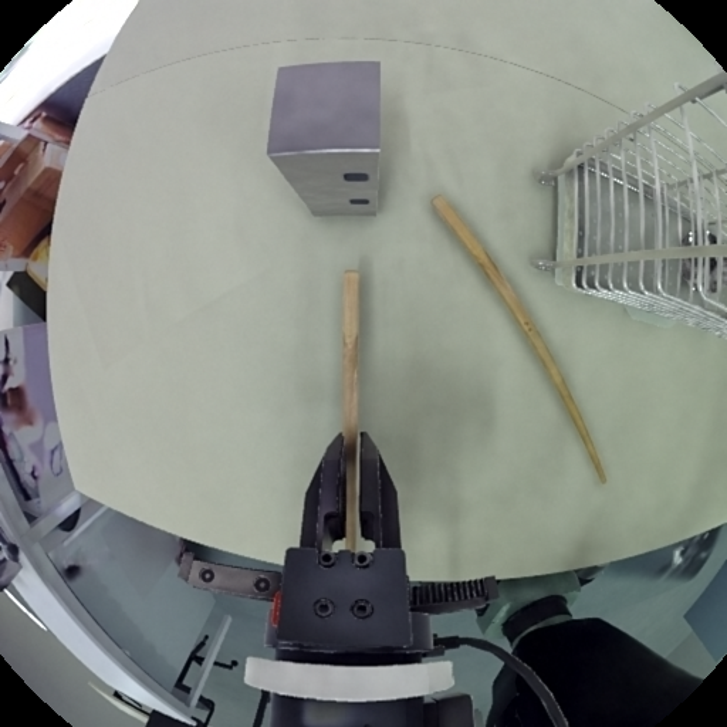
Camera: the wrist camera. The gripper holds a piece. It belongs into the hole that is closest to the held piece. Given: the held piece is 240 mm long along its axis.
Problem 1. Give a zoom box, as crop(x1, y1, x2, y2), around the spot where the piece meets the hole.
crop(270, 160, 480, 370)
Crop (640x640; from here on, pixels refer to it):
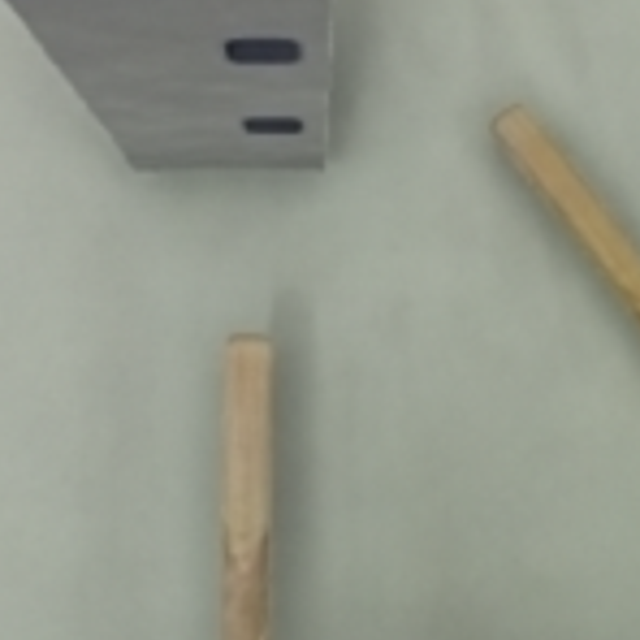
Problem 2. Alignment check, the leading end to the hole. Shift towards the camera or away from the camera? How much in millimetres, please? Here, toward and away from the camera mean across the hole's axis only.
Can't tell exactly from this view: somewhere between 10 mm towards and 1 mm away. I'd look again from closer, or from another side.
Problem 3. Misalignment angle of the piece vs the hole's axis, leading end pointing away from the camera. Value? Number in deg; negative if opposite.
1.2
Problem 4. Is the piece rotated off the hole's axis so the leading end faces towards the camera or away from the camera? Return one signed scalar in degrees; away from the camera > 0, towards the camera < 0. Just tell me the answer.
1.2
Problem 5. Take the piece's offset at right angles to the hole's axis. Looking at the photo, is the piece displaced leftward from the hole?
Yes
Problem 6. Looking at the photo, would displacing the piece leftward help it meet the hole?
No
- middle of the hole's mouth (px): (273, 126)
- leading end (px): (249, 335)
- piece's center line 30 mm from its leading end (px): (246, 529)
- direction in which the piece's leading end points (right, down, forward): [0.01, -0.98, -0.19]
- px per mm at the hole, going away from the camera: 1.8
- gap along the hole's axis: 33 mm
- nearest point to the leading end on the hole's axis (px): (268, 335)
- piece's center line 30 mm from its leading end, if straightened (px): (245, 529)
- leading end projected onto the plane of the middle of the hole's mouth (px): (254, 128)
